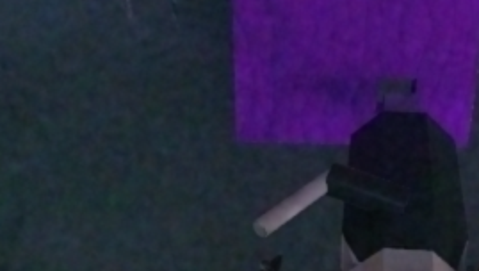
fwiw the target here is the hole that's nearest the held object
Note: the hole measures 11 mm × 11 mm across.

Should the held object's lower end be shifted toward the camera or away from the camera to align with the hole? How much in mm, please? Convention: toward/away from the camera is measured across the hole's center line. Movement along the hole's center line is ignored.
away, 4.5 mm
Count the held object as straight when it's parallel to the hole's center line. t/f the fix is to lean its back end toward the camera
true
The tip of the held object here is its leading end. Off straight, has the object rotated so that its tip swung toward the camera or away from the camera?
Toward the camera
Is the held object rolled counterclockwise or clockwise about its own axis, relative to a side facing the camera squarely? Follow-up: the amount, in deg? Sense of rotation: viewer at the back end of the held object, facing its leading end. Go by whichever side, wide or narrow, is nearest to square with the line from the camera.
clockwise, 4 degrees
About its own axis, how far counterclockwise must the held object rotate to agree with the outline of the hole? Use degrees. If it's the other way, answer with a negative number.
-2
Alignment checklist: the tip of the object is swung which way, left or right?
right
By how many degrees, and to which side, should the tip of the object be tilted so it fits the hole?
5° to the left
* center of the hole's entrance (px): (395, 95)
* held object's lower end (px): (400, 102)
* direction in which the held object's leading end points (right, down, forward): [0.04, -0.49, 0.87]
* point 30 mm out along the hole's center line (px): (404, 151)
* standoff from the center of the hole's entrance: 12.2 mm
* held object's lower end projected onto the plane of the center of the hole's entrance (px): (396, 82)
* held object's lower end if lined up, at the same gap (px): (398, 116)
